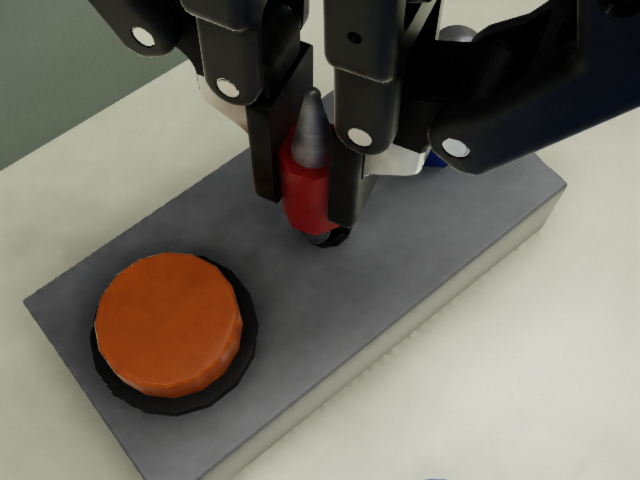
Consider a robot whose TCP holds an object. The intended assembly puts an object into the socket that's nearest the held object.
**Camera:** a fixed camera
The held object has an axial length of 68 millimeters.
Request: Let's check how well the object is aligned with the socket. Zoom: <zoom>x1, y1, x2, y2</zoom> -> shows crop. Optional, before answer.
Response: <zoom>270, 180, 380, 290</zoom>
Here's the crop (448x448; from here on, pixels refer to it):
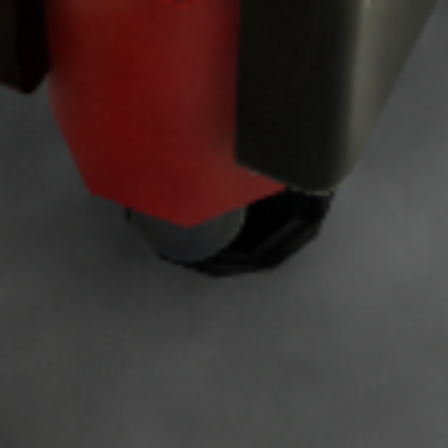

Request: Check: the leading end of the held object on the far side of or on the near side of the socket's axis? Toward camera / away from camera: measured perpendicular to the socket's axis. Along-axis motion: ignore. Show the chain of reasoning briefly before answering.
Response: Bottom at (188, 231), socket at (227, 178)
Gap along the axis ≈ 1.2 mm
Pushed straight in, it lands at (188, 238)
Its miss has a component of 60.1 px to the near side
Scale that way ≈ 12.9 px/mm
Offset = 60.1 / 12.9 = 4.7 mm
Answer: Near side

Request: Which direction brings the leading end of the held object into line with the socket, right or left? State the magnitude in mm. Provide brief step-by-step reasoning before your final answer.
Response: Bottom at (188, 231), socket at (227, 178)
Gap along the axis ≈ 1.2 mm
Pushed straight in, it lands at (188, 238)
Its miss has a component of 39.3 px left
Scale that way ≈ 14.25 px/mm
Offset = 39.3 / 14.25 = 2.8 mm
Answer: Right, 2.8 mm

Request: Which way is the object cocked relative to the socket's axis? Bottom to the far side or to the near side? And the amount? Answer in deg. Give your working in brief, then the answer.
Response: Bottom at (188, 231)
30 mm back along its center line: (182, 15)
If it were straight, that would be at (182, 24)
The difference has a component of 9.7 px to the far side
At about 14.5 px/mm, that's 9.7 / 14.5 = 0.7 mm
Its upper end leans asin(0.7 / 30) = 1° that way, so its bottom points to the near side
Answer: Near side, 1°

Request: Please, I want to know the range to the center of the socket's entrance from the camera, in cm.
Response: 21.8 cm

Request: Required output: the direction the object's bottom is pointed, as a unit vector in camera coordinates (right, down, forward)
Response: [0.01, 0.43, 0.90]
